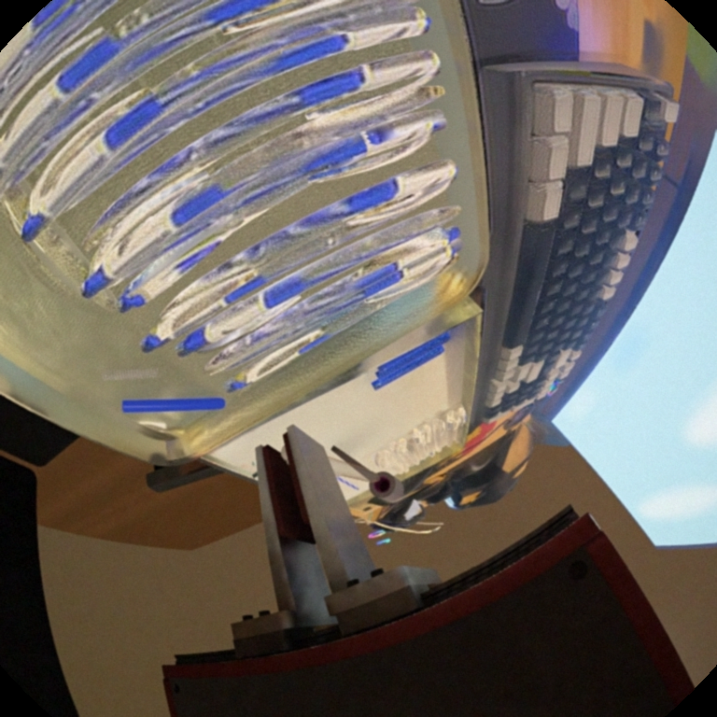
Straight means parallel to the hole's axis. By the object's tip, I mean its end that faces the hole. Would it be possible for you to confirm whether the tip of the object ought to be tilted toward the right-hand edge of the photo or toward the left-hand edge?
It ought to be tilted toward the left-hand edge.
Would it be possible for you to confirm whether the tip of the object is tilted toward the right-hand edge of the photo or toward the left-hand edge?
It is tilted toward the right-hand edge.
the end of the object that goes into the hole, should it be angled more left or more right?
left
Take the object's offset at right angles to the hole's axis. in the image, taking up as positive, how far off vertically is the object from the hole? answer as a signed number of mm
+4.1 mm
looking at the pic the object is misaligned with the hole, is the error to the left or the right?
to the left
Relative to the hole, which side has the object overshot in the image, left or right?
Left
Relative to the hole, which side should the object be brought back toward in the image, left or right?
Right
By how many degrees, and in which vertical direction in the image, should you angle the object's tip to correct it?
3° down
